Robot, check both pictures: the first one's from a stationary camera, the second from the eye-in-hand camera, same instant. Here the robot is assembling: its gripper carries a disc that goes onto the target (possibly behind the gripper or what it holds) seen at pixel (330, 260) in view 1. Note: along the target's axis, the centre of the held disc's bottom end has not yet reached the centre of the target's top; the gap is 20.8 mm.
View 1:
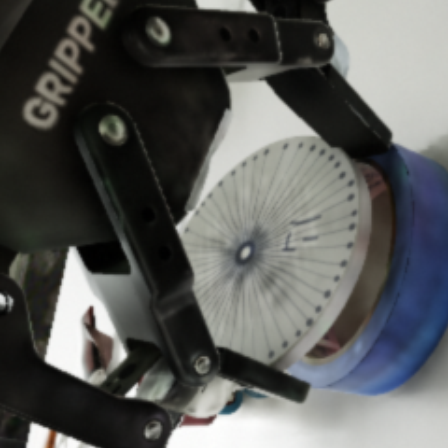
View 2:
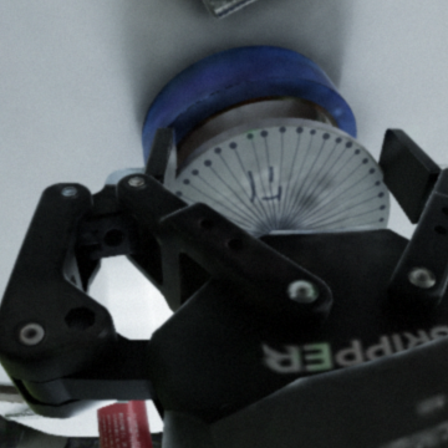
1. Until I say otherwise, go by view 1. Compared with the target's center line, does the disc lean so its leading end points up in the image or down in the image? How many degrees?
Down, 14 degrees
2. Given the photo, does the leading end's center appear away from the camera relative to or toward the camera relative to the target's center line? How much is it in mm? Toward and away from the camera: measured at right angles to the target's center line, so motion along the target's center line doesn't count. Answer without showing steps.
Away, 14.2 mm
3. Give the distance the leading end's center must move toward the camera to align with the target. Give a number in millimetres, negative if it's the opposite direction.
14.2
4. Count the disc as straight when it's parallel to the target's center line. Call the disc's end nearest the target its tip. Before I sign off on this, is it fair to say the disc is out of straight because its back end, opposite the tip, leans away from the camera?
No
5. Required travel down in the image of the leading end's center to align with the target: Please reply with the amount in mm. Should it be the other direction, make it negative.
-7.7
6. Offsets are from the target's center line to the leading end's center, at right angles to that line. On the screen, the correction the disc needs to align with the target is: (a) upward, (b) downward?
(a) upward
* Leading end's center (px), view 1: (262,261)
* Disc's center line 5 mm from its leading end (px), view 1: (253,256)
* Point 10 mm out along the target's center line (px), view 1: (308,253)
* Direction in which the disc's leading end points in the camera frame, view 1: [0.59, 0.37, 0.72]
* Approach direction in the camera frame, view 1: [0.83, 0.20, 0.52]
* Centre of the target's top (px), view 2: (257,167)
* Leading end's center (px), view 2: (274,224)
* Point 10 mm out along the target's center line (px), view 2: (263,184)
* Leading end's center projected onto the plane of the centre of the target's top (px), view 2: (261,189)
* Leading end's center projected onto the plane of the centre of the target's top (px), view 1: (309,274)
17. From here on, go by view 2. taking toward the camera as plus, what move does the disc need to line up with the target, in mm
+16.1 mm
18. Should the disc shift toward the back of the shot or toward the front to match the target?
Toward the front
